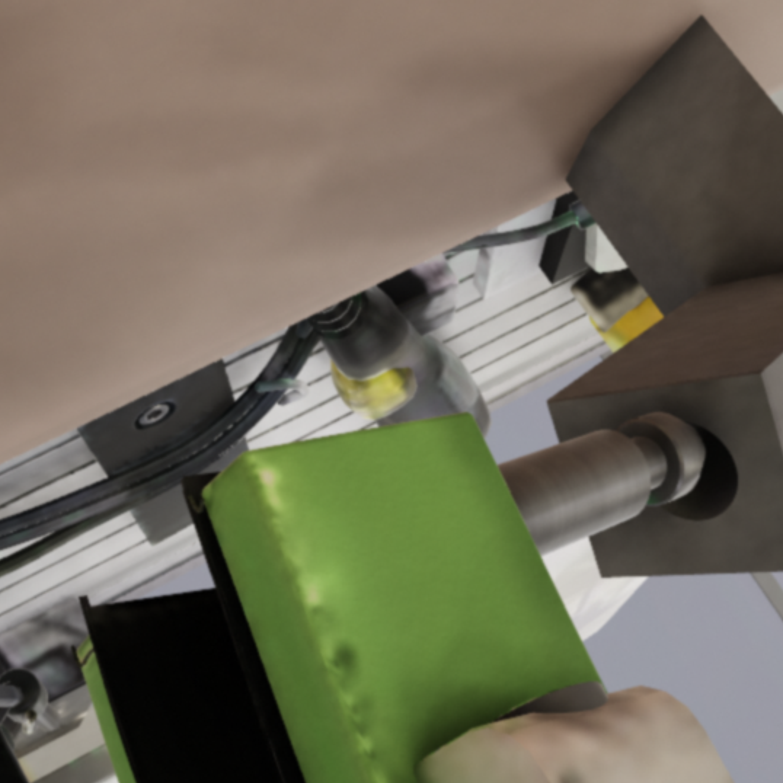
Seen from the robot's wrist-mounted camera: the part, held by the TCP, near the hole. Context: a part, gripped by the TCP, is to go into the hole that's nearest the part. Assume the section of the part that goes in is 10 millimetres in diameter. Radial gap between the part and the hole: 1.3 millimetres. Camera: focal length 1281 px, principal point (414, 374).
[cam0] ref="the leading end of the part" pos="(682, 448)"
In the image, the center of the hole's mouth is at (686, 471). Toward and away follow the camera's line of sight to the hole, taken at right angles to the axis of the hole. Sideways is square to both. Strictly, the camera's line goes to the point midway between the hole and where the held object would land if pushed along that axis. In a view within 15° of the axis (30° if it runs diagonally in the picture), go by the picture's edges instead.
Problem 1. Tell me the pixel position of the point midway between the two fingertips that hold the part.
(263, 538)
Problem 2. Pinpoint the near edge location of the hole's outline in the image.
(720, 439)
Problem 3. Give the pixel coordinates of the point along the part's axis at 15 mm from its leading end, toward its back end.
(605, 477)
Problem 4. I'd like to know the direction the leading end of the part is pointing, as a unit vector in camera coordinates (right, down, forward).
[0.70, -0.17, 0.70]
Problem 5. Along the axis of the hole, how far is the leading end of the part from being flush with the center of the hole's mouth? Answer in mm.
1.8 mm
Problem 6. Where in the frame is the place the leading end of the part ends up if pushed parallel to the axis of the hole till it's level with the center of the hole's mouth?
(688, 442)
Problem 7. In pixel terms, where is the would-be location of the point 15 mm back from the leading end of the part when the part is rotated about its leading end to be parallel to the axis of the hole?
(624, 501)
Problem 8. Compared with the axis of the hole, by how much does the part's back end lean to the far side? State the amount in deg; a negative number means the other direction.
0
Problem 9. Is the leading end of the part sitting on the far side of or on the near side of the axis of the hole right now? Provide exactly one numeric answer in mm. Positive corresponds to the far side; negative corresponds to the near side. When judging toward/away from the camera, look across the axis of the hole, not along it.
-3.1
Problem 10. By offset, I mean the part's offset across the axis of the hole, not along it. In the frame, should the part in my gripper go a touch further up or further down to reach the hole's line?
down
